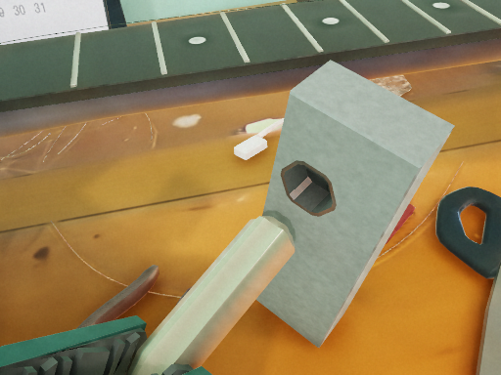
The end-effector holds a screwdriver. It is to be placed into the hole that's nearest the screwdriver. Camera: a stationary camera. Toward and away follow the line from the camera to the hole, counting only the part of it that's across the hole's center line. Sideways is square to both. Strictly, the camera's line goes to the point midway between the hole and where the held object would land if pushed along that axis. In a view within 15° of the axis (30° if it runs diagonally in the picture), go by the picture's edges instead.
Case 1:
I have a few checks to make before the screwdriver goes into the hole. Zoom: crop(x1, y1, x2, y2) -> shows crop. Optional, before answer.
crop(90, 75, 390, 375)
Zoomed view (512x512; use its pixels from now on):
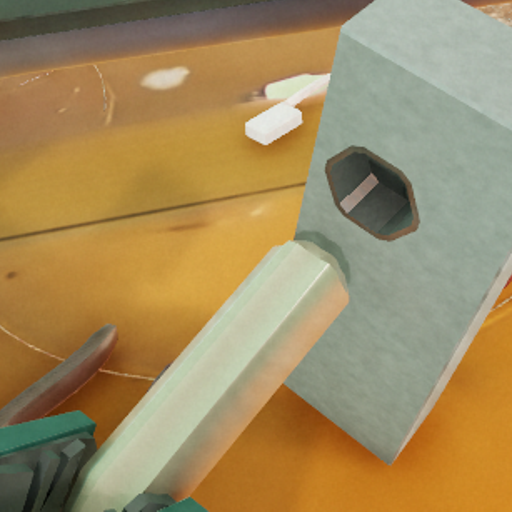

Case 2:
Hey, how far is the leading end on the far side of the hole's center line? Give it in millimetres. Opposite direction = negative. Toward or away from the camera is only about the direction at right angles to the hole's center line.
4.2

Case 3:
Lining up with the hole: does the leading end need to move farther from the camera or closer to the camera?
Closer

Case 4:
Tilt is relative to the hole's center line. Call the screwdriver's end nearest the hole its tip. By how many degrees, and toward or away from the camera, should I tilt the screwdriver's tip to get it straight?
9 degrees, away from the camera.

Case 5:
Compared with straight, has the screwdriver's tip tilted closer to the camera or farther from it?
Closer to the camera.
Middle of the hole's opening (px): (371, 194)
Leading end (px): (320, 261)
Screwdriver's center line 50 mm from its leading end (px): (121, 503)
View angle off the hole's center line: 51°
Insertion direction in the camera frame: [0.62, -0.55, 0.56]
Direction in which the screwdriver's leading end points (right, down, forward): [0.60, -0.67, 0.44]
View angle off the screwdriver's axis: 65°
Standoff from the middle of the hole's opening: 14.9 mm
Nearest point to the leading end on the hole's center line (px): (322, 243)
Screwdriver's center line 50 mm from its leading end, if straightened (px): (108, 478)
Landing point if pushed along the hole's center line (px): (368, 212)
